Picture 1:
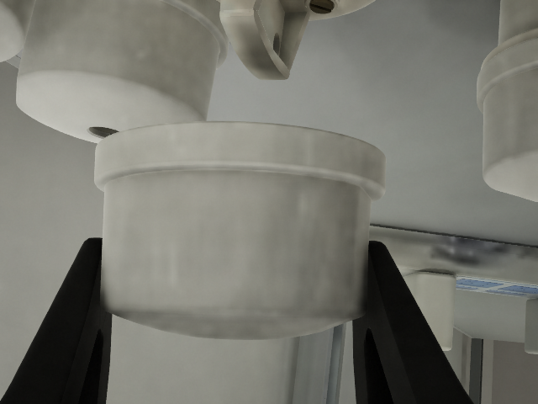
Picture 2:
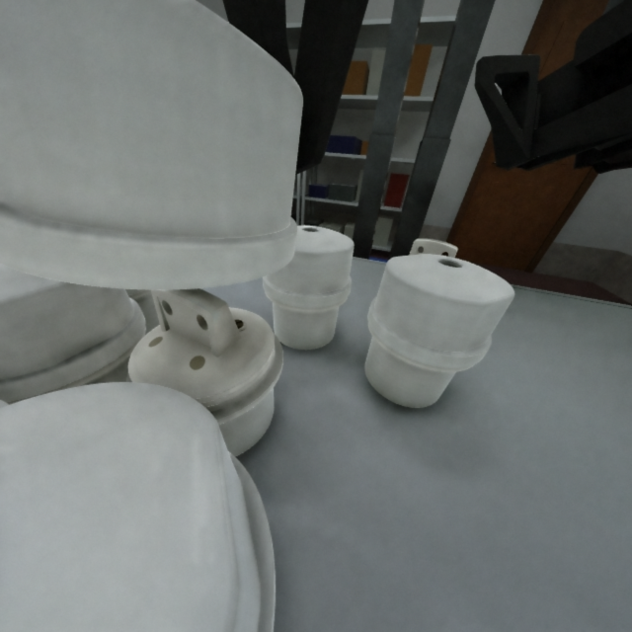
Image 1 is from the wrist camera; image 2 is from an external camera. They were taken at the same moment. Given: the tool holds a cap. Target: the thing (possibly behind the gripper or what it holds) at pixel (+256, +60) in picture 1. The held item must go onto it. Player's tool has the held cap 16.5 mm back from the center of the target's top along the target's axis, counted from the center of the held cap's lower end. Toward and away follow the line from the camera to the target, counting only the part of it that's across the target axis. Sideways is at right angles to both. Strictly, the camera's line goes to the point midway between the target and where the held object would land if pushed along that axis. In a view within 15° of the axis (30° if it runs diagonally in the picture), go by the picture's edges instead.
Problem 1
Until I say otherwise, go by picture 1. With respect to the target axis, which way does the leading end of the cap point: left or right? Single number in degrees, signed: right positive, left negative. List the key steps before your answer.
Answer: Leading end at (242, 159)
30 mm back along its center line: (236, 330)
If it were straight, that would be at (219, 329)
The difference has a component of 17.1 px right
At about 5.91 px/mm, that's 17.1 / 5.91 = 2.9 mm
Its back end leans asin(2.9 / 30) = 6° that way, so its leading end points left
=> -6
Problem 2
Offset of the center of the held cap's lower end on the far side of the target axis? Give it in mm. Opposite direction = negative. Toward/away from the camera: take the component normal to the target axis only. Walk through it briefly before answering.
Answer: Picture 1: leading end at (242, 159), target at (256, 60)
Picture 2: leading end at (177, 233), target at (187, 290)
Let g be the gap along the axis, d the offset away from picture 1's camera, and s the offset to the right in picture 1
s ≈ -0.1 mm
In picture 1 it looks 17.3 mm out along the axis: 0.9 g + 0.43 d = 17.3
In picture 2 it looks 12.3 mm out along the axis: 0.9 g - 0.43 d + 0.09 s = 12.3
Solving: g = 16.4 mm, d = 5.8 mm
=> +5.8
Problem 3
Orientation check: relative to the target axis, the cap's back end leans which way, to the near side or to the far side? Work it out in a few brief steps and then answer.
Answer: If it were straight, the cap would be seen about 73° from end-on
It's seen about 78° from end-on
Its back end leans 78 - 73 = 5° to the far side, so its leading end points to the near side
=> Far side
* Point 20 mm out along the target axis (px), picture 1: (241, 169)
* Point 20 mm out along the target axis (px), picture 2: (164, 210)
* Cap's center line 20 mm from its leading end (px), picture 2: (160, 110)
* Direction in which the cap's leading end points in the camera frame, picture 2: [-0.20, 0.82, 0.54]
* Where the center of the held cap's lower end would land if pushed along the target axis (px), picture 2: (194, 299)
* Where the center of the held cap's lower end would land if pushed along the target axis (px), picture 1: (253, 74)
